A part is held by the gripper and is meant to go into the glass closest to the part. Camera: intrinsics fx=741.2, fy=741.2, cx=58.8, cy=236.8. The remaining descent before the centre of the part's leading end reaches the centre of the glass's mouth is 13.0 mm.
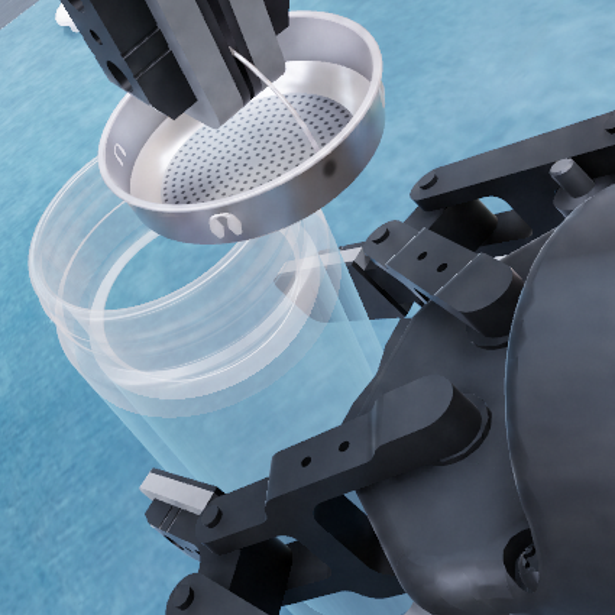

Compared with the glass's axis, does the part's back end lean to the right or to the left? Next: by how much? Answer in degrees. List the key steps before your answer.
Leading end at [254, 161]
10 mm back along its center line: [236, 122]
If it were straight, that would be at [235, 122]
The difference has a component of 0.6 px to the right
At about 5.79 px/mm, that's 0.6 / 5.79 = 0.1 mm
Its back end leans asin(0.1 / 10) = 1° that way, so its leading end points to the left
So: Right, 1°
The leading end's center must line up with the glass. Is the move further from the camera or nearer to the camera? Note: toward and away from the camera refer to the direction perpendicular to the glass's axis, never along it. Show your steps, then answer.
Leading end at [254, 161], glass at [143, 209]
Gap along the axis ≈ 13.0 mm
Pushed straight in, it lands at [277, 208]
Its miss has a component of 63.5 px nearer to the camera
Scale that way ≈ 3.01 px/mm
Offset = 63.5 / 3.01 = 21.1 mm
So: Further
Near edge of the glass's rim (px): [177, 288]
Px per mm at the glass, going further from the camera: 2.7
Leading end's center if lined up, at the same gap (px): [117, 169]
